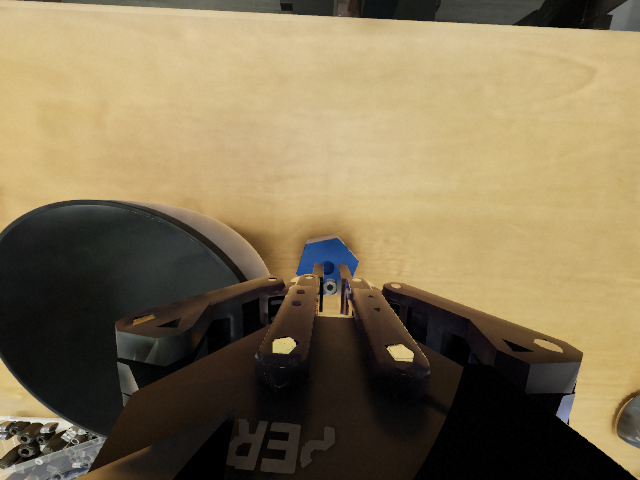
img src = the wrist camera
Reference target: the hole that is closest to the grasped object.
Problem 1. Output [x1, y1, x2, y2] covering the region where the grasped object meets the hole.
[270, 230, 370, 330]
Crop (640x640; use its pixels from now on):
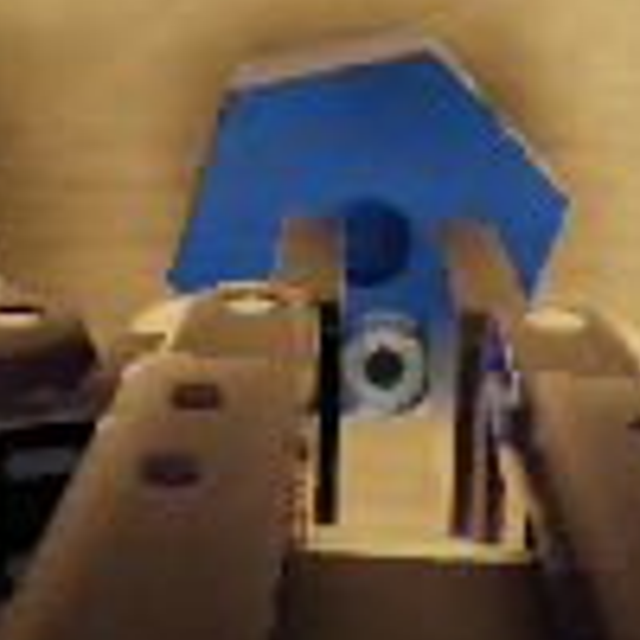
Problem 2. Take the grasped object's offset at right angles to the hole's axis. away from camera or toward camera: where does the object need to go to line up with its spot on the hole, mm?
toward camera, 6 mm
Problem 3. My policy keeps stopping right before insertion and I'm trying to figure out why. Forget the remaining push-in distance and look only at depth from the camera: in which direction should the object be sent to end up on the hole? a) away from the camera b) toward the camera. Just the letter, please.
b
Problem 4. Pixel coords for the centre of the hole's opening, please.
[366, 242]
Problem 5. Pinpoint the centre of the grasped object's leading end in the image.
[383, 355]
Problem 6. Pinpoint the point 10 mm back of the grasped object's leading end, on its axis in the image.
[385, 369]
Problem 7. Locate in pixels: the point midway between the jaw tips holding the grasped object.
[386, 297]
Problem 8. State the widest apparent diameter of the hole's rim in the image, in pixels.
93
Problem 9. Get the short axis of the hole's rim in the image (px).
88
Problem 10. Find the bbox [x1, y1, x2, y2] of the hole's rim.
[320, 198, 413, 287]
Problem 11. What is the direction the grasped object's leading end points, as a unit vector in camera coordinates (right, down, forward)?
[0.03, 0.07, 1.00]
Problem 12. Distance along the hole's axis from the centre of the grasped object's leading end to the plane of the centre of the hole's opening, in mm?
Can't tell exactly at this size: about 11 to 30 mm. A closer look would help.
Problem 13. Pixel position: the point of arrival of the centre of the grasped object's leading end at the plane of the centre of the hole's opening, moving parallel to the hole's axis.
[374, 285]
